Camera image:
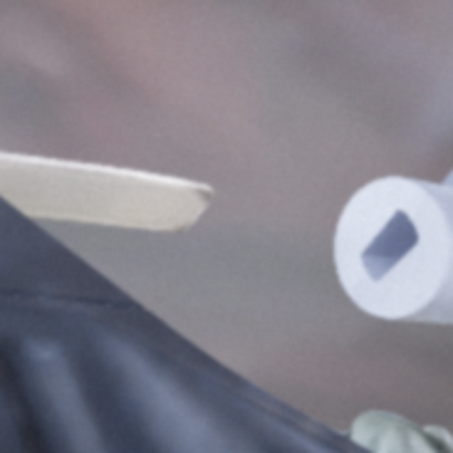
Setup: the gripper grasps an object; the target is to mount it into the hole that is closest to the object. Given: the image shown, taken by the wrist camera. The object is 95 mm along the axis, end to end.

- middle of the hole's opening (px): (389, 247)
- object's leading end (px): (205, 208)
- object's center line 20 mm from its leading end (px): (62, 192)
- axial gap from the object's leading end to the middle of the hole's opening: 25 mm
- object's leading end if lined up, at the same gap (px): (249, 228)
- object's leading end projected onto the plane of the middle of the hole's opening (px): (344, 228)

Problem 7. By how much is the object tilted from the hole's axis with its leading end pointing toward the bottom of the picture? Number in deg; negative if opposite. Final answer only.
-1.4

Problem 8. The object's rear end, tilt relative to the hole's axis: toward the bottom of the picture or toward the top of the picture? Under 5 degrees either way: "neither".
neither

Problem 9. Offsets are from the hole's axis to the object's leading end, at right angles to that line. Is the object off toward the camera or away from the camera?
away from the camera

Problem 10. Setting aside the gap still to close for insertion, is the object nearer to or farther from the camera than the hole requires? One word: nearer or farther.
farther
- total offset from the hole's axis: 7 mm
